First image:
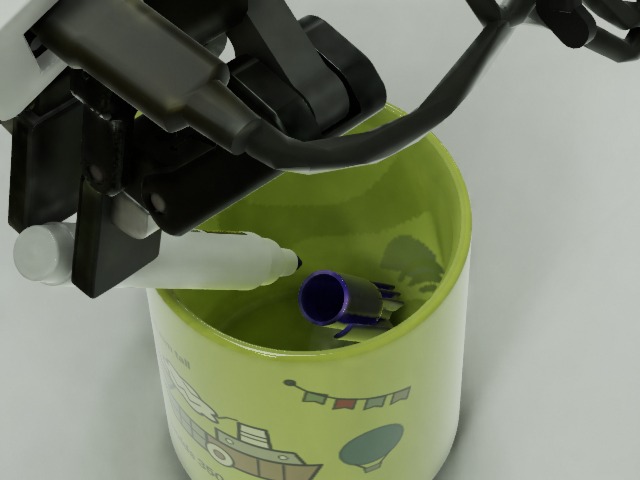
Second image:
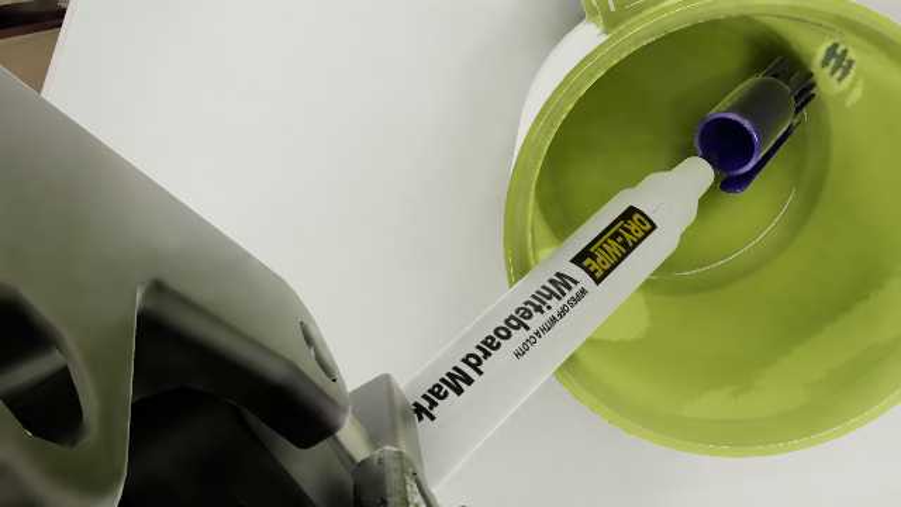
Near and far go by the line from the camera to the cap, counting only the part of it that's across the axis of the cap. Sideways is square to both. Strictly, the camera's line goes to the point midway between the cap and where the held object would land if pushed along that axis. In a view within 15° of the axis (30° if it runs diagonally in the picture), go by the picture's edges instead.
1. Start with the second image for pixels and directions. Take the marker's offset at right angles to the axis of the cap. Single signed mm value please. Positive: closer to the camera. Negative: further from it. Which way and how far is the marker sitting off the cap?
8.0
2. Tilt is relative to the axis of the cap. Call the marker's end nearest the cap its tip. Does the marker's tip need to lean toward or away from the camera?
It needs to lean away from the camera.
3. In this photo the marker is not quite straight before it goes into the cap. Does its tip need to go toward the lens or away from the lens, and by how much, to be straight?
Away from the lens, 5°
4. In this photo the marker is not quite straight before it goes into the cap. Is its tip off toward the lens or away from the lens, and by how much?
Toward the lens, 5°
